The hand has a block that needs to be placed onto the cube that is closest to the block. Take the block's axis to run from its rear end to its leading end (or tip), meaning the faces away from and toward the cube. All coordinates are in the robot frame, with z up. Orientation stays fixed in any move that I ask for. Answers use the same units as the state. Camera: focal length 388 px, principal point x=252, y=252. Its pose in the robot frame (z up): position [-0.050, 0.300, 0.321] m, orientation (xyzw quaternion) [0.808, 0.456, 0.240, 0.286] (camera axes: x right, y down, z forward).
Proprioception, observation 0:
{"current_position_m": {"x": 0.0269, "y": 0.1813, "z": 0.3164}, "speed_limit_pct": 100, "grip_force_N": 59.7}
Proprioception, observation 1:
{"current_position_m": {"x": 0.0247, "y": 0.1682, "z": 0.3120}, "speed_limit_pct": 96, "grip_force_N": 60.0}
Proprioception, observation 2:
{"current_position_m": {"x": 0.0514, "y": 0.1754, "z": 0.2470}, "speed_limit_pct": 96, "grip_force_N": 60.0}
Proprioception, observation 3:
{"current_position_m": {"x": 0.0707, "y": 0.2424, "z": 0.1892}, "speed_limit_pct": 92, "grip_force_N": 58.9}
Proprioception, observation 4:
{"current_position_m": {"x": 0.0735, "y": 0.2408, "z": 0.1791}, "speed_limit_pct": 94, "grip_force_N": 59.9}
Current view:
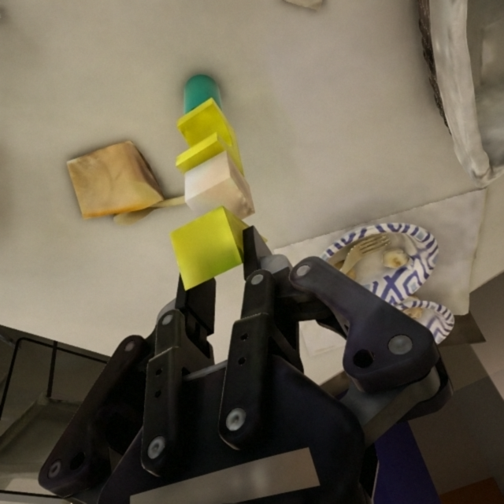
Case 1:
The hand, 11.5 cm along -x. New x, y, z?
{"x": -0.0415, "y": 0.2408, "z": 0.1791}
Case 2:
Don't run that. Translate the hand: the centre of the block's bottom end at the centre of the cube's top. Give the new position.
{"x": 0.0675, "y": 0.2440, "z": 0.1625}
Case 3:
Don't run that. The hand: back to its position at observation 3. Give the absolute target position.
{"x": 0.0707, "y": 0.2424, "z": 0.1892}
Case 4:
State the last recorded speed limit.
94%
